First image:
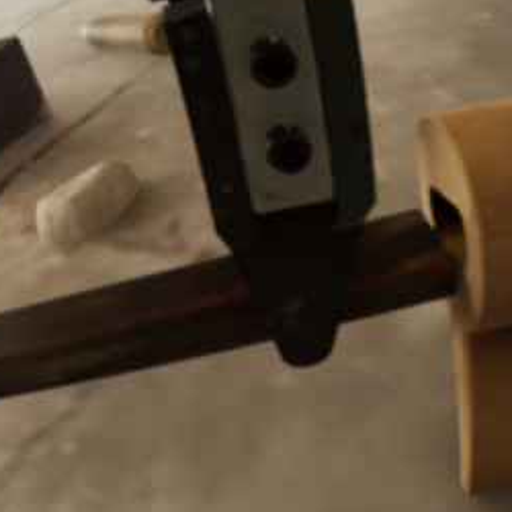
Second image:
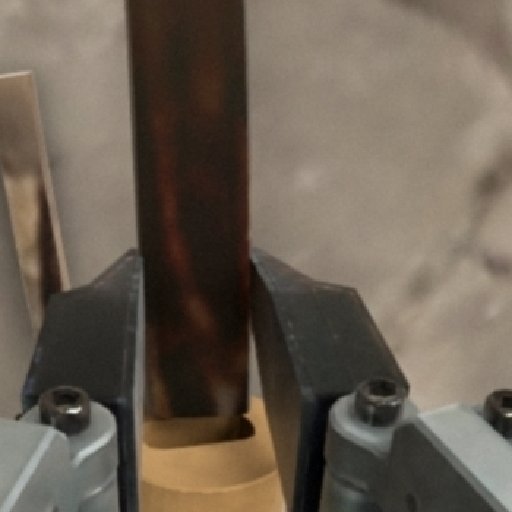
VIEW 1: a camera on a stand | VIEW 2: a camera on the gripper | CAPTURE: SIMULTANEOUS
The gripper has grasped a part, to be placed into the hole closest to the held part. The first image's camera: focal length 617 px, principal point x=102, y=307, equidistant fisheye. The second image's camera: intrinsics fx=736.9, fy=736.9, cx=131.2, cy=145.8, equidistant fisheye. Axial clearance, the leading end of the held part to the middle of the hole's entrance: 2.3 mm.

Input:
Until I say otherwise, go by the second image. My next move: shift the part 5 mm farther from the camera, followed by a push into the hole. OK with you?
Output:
Not yet. That move goes the wrong way. Swing the part's back end 5° right, pivoting on its leading end. Turn it 15° counterclockwise, as seen from its back end. Move the part 5 mm closer to the camera. Then guide it straight in.
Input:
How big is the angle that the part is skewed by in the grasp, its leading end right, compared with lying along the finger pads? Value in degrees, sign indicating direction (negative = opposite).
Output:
1
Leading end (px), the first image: x=435, y=249
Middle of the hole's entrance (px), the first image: x=447, y=223
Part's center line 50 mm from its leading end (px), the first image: x=159, y=316
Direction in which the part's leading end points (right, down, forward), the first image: [0.94, -0.23, -0.26]
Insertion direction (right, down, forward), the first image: [0.92, -0.19, -0.33]
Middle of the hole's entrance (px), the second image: x=197, y=430
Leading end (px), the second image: x=198, y=407
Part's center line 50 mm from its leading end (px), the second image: x=192, y=149
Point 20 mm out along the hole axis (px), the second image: x=205, y=335
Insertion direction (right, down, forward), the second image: [-0.04, 0.98, 0.18]
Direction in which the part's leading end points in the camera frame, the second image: [0.05, 0.98, 0.20]
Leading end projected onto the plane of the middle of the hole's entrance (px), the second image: x=197, y=417
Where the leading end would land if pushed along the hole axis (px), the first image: x=448, y=247
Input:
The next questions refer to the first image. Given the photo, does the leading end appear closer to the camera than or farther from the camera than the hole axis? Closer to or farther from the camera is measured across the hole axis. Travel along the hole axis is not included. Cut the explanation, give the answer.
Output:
Farther
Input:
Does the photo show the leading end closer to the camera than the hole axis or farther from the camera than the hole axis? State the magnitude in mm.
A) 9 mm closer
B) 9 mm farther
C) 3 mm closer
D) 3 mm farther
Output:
D
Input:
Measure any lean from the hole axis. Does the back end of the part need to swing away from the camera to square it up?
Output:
Yes
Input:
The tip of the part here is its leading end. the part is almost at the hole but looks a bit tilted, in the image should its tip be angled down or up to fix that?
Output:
its tip should be angled down.
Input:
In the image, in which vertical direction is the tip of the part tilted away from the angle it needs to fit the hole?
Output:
Up
